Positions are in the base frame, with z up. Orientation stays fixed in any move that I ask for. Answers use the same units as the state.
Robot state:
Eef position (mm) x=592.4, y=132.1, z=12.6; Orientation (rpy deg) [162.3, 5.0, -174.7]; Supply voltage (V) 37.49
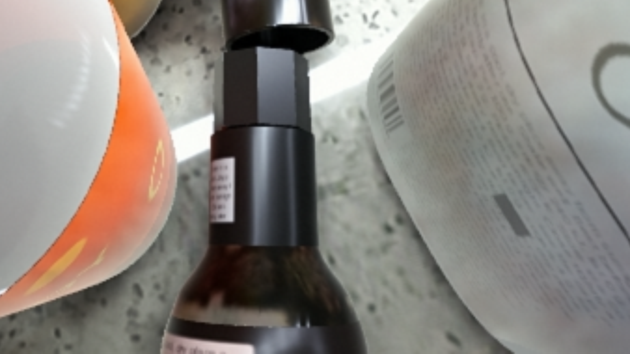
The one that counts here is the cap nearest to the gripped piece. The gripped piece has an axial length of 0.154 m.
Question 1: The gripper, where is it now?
x=592.4, y=132.1, z=12.6
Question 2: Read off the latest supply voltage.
37.49 V
